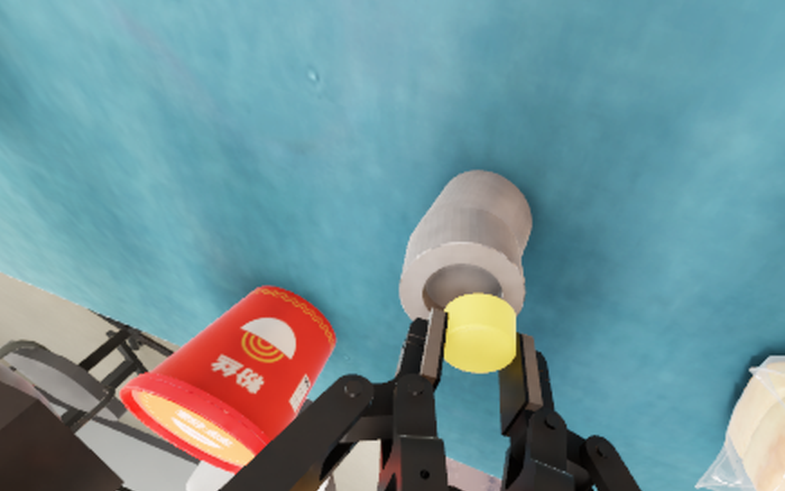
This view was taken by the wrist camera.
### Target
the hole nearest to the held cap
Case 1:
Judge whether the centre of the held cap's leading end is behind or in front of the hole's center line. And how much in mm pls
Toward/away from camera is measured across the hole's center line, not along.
1.9 mm in front

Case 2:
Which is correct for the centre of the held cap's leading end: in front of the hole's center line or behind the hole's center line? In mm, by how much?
1.9 mm in front

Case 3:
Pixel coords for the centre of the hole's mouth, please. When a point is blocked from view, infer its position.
[462, 296]

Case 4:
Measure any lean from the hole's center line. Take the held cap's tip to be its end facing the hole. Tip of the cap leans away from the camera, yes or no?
No

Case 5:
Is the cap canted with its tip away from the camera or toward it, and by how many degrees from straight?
Tip toward the camera, 5°

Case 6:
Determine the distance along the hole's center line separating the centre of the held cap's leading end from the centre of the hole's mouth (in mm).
17.5

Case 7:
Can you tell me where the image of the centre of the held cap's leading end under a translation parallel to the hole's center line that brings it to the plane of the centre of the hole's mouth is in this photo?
[478, 293]

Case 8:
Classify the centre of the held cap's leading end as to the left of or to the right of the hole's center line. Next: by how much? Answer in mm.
7.5 mm right

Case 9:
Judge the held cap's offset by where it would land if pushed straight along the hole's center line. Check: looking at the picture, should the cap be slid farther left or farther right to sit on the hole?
Farther left

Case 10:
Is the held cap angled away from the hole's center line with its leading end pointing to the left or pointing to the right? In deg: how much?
3° right

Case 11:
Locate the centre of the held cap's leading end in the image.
[479, 319]

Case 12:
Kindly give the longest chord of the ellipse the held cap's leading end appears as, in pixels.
73

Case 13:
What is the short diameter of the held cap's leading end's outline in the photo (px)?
49

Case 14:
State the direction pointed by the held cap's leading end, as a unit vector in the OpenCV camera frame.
[0.07, -0.72, 0.69]

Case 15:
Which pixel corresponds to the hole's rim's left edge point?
[422, 296]

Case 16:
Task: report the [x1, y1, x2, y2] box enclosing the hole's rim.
[422, 263, 502, 325]

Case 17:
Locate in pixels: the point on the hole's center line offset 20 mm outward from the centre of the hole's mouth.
[461, 326]
